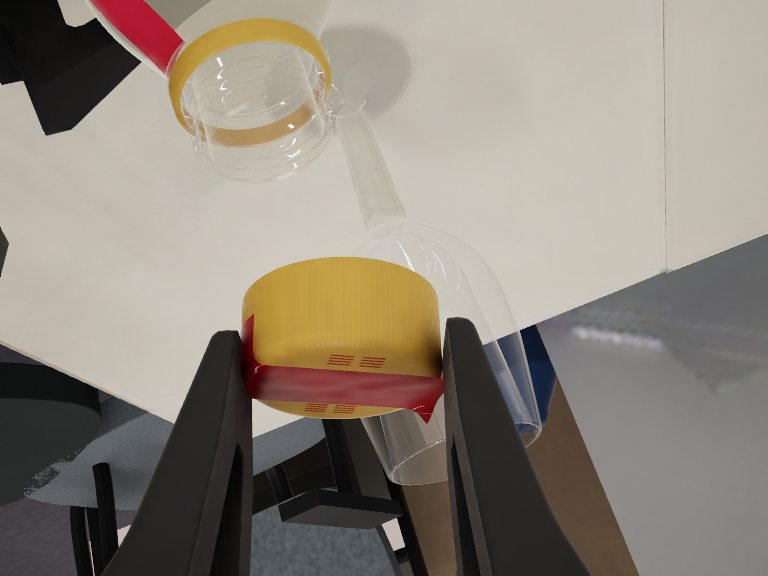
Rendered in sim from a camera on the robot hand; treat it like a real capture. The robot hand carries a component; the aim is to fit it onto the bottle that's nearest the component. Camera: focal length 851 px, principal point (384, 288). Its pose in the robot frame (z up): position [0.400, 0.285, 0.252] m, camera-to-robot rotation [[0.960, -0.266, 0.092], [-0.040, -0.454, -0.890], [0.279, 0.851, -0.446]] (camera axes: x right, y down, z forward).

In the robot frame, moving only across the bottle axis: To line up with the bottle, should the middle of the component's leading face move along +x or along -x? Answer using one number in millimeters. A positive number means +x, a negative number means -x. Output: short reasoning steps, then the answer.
Move right ≈ -4.0 mm, along [1.00, 0.02, 0.00]
Move to the far side ≈ 11.0 mm, along [0.02, -1.00, 0.00]
x: -4.0 × 1.0 + 11.0 × 0.02 = -3.8 mm
So: -3.8
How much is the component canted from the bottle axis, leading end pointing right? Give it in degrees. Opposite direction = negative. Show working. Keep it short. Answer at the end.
Leading end at (341, 307)
10 mm back along its center line: (342, 367)
If it were straight, that would be at (358, 366)
The difference has a component of 16.0 px left
At about 6.83 px/mm, that's 16.0 / 6.83 = 2.3 mm
Its rear end leans asin(2.3 / 10) = 13° that way, so its leading end points right
So: 13
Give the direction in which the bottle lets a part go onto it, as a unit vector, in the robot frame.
[0.00, 0.00, -1.00]
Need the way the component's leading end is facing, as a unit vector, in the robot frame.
[0.24, -0.04, -0.97]
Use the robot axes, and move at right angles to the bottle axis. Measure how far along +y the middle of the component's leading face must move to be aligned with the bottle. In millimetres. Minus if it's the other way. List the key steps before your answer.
Move right ≈ -4.0 mm, along [1.00, 0.02, 0.00]
Move to the far side ≈ 11.0 mm, along [0.02, -1.00, 0.00]
y: -4.0 × 0.02 + 11.0 × -1.0 = -11.1 mm
So: -11.1
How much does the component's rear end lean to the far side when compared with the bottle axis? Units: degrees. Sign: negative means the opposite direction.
-3
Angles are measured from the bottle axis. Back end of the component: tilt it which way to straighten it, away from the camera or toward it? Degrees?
Away from the camera, 3°
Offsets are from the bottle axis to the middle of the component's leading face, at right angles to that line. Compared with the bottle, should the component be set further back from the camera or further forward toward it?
Further back
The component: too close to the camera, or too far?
Too close
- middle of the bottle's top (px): (268, 143)
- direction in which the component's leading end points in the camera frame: [-0.04, -0.87, 0.49]
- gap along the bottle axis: 42.2 mm
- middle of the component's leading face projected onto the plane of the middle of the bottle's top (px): (279, 99)
